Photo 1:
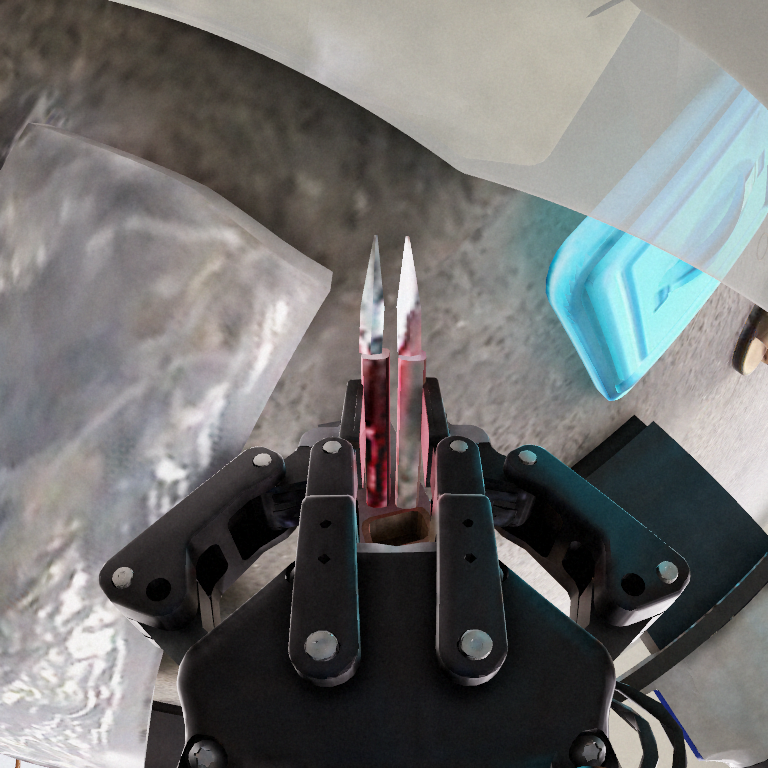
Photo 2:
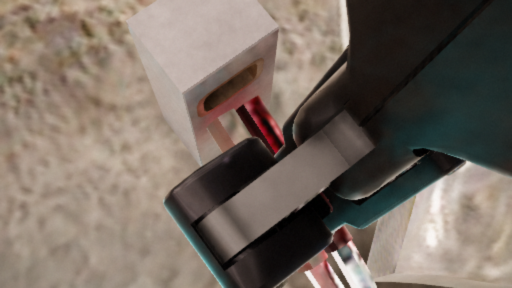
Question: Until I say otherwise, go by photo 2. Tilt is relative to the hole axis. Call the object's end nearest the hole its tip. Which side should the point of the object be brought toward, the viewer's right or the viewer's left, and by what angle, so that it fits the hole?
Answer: The viewer's left, 6.0°
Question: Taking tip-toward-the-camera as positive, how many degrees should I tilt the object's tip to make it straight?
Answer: -10.5 degrees
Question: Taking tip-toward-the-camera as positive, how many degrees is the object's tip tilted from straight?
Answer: 10.5 degrees
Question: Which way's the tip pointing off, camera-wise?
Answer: Toward the camera.
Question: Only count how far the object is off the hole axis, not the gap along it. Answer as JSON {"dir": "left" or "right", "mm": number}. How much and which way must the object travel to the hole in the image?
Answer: {"dir": "right", "mm": 4.7}
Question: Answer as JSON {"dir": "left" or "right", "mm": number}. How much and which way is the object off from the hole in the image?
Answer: {"dir": "left", "mm": 4.7}
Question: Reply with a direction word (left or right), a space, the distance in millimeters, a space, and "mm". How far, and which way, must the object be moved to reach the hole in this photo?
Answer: right 4.7 mm
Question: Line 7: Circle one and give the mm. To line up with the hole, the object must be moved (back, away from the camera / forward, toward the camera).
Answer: Forward, toward the camera, 13.5 mm
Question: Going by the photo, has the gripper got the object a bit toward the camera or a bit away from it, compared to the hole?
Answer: A bit away from the camera, 13.5 mm.
